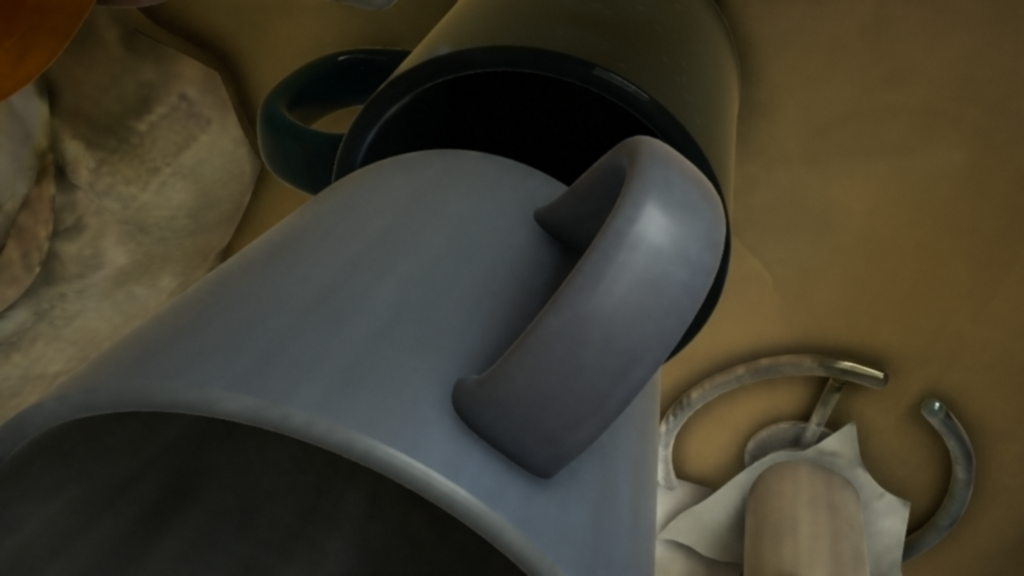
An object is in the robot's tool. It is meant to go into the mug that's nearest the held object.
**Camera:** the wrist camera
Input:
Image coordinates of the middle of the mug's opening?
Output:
(520, 248)
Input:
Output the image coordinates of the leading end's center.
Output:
(471, 321)
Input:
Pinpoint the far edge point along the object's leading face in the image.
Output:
(420, 441)
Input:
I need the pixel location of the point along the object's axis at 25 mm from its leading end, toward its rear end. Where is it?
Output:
(433, 393)
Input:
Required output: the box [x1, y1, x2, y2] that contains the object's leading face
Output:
[301, 146, 657, 460]
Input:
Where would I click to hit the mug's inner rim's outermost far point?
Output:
(468, 368)
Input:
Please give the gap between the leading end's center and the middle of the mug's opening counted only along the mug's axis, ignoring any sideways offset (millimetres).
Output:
31.4
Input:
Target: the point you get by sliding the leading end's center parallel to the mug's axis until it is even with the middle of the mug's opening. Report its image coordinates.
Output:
(507, 239)
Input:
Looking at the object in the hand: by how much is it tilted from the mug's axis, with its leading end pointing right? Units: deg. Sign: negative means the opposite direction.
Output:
2.3
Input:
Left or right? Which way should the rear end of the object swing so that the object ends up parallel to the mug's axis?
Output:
right
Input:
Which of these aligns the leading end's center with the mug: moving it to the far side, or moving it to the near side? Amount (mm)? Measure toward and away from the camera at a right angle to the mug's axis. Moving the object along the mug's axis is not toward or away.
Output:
1.2 mm to the far side
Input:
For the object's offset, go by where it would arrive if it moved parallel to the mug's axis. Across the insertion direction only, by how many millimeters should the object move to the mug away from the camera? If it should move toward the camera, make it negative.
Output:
+1.2 mm
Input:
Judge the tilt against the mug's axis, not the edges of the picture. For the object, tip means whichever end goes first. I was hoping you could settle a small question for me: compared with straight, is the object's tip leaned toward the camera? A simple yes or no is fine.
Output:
No
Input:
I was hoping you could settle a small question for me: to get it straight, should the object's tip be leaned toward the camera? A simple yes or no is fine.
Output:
Yes
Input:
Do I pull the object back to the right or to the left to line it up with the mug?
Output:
right
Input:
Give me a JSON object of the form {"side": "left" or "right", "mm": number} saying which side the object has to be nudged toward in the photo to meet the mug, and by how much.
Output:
{"side": "right", "mm": 3.8}
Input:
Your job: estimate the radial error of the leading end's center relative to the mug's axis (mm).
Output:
4.0
